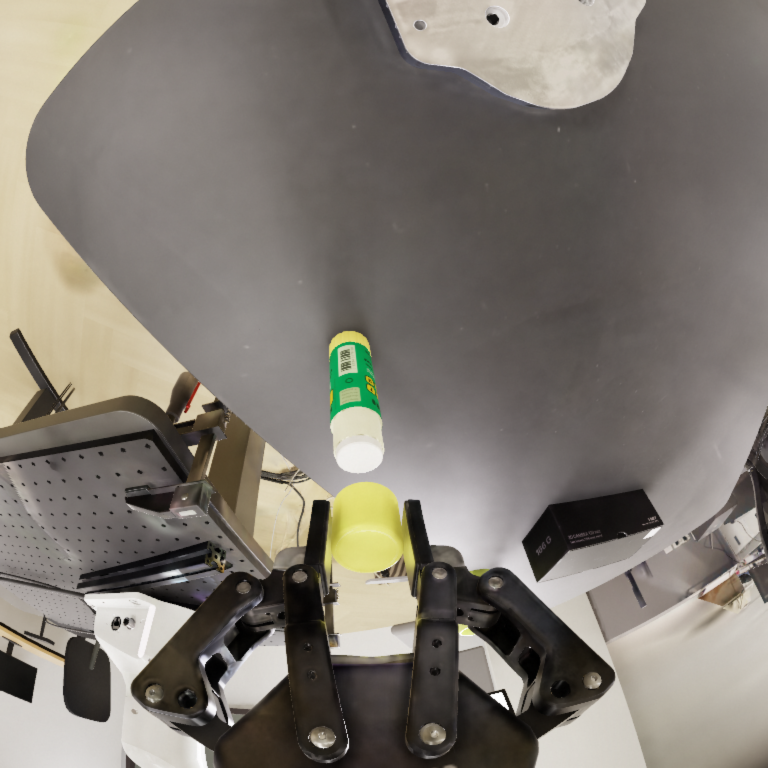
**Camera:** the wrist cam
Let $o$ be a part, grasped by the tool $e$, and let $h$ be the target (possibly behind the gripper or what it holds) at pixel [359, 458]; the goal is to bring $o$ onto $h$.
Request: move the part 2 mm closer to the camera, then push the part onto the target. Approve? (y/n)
No. Swing the part's rear end 3° right and 16° farther from the camera, pivoting on its leading end. Then make that move, and guide it straight on.

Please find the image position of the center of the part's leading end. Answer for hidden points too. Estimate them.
(365, 507)

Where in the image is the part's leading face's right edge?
(398, 504)

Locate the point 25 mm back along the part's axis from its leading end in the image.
(367, 544)

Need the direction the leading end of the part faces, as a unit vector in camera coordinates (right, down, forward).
[-0.06, -0.36, 0.93]

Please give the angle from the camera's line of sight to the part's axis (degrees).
40°

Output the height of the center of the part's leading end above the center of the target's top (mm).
30 mm

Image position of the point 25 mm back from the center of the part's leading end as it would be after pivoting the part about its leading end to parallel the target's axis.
(371, 553)

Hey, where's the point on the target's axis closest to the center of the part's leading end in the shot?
(364, 505)

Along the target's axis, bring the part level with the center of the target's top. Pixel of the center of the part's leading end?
(360, 460)

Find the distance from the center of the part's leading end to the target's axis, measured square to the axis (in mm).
2 mm
